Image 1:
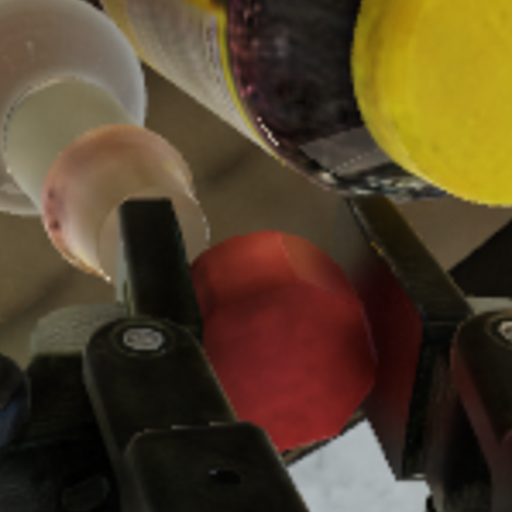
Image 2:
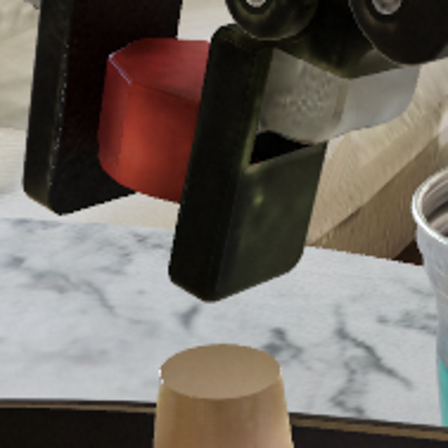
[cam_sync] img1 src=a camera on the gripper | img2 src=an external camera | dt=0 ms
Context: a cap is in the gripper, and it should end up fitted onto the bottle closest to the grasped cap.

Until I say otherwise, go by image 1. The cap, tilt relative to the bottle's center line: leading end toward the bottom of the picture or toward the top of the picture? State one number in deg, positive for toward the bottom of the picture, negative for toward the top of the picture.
-5
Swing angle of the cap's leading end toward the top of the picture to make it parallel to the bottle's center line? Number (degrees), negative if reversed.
-5
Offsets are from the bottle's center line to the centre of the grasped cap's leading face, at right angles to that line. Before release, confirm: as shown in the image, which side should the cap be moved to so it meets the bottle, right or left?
Left
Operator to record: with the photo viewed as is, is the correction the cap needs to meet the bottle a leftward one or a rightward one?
Leftward
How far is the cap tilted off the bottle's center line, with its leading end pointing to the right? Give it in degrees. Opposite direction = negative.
+10
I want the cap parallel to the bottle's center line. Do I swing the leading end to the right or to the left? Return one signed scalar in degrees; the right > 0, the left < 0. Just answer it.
-10
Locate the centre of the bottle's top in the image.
(152, 242)
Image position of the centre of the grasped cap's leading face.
(257, 315)
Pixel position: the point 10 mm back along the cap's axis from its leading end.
(271, 353)
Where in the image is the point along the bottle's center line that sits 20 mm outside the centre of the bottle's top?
(194, 291)
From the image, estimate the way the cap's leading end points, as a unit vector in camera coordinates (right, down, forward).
[0.03, -0.45, 0.89]
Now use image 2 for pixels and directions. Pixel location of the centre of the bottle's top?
(220, 370)
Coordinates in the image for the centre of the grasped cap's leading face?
(185, 167)
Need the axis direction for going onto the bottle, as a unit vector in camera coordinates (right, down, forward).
[0.00, 0.88, 0.48]
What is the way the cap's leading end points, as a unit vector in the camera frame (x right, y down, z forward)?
[-0.19, 0.83, 0.52]
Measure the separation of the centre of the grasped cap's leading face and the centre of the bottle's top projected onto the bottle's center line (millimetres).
30.5 mm
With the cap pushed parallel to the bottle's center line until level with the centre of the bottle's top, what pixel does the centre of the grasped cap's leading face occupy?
(193, 361)
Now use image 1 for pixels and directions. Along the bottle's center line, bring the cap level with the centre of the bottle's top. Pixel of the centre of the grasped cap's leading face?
(184, 237)
